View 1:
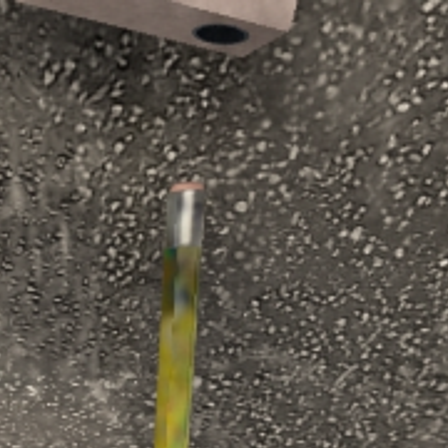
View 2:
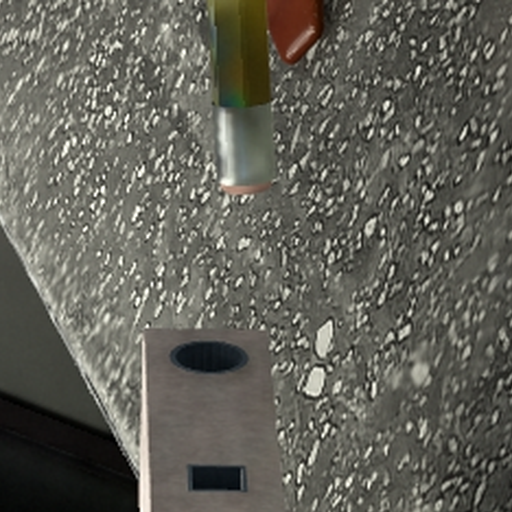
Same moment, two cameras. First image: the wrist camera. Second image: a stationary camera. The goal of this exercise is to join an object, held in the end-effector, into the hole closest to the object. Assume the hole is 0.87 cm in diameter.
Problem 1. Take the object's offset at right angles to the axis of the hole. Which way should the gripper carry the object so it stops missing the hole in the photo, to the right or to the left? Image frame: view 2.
It should carry it to the left.
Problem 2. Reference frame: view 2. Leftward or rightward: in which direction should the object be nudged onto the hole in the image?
Leftward
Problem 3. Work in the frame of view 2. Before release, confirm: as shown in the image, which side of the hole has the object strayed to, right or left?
Right
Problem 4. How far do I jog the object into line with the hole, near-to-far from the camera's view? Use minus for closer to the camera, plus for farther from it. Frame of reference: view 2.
-1.5 mm
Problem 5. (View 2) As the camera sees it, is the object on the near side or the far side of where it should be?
the far side
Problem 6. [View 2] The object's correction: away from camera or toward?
Toward the camera.
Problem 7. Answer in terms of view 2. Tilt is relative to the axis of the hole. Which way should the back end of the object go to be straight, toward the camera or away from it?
Toward the camera, by 9°.
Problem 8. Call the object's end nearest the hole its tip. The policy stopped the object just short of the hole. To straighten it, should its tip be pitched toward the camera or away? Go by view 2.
Its tip should be pitched away from the camera.
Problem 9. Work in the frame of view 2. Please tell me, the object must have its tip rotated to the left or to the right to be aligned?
To the left.
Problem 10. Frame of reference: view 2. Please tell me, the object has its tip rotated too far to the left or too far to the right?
Too far to the right.
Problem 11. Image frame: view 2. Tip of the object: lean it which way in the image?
Left
